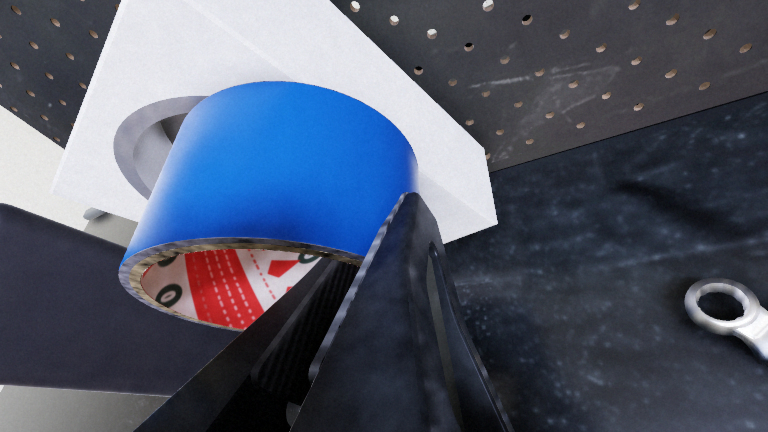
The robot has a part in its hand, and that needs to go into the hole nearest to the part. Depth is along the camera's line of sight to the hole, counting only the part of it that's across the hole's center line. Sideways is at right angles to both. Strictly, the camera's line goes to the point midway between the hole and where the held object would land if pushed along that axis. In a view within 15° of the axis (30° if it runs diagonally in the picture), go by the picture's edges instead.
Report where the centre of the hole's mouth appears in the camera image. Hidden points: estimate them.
(255, 191)

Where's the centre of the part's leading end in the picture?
(305, 177)

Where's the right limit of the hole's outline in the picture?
(356, 211)

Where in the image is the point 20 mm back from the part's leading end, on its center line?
(297, 223)

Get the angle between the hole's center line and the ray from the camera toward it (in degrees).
58

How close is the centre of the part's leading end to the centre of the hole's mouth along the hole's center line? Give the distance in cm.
0.22 cm

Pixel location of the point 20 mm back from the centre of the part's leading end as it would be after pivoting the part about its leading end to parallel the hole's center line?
(297, 224)

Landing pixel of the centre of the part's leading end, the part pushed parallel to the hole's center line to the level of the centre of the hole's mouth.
(305, 172)

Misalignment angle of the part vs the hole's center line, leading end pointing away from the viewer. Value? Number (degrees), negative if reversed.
1

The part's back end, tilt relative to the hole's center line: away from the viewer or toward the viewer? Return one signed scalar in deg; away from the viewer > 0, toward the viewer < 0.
-1

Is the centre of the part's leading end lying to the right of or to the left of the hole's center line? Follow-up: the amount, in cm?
1.68 cm right

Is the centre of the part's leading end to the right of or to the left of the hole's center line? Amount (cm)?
1.68 cm right

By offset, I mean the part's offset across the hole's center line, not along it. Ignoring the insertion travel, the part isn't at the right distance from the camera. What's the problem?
It's too close to the camera.

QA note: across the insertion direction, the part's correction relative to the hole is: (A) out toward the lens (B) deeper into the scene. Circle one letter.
B
